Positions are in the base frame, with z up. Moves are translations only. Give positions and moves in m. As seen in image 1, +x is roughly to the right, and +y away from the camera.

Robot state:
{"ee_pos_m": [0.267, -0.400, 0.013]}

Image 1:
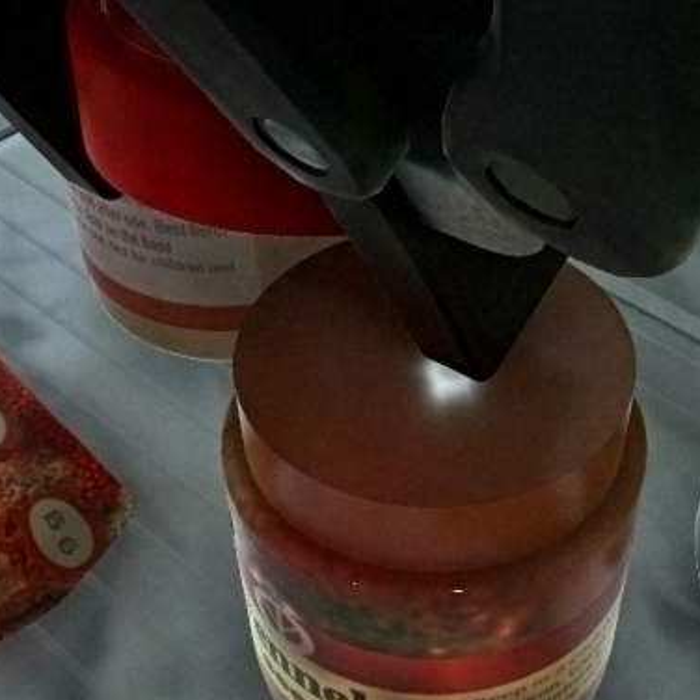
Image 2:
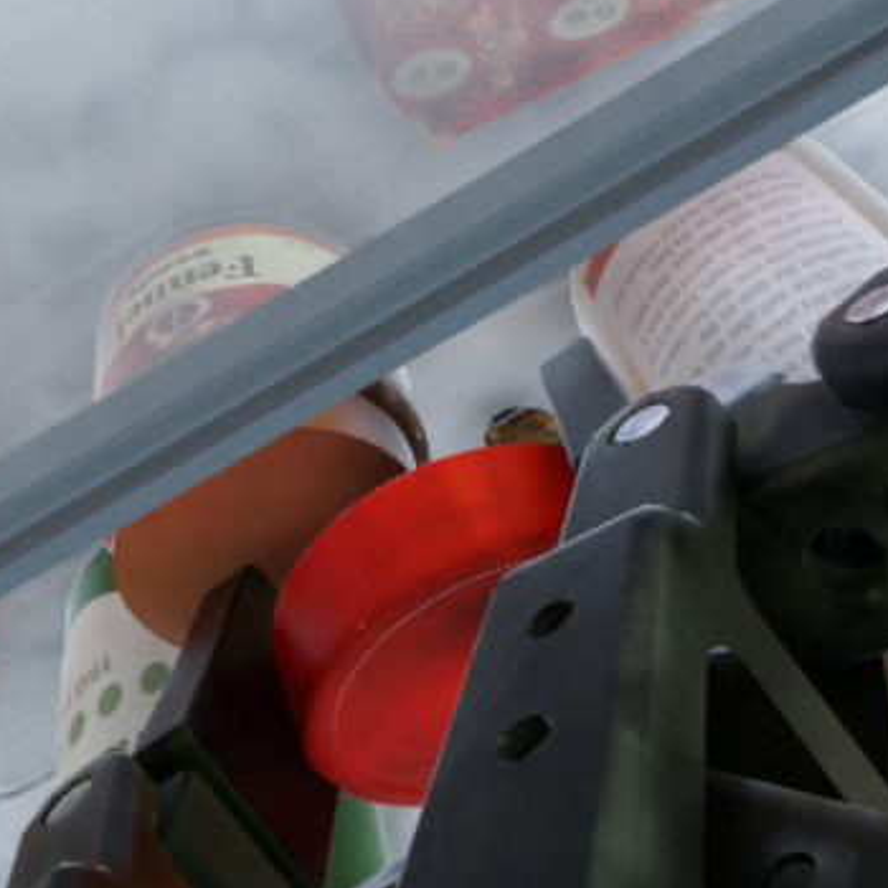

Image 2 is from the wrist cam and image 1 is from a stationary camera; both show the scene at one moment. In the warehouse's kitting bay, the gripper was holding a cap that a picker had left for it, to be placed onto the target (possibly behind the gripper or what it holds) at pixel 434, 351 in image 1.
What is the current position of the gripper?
[0.267, -0.400, 0.013]
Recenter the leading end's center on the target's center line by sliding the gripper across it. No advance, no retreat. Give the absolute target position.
[0.280, -0.416, 0.013]
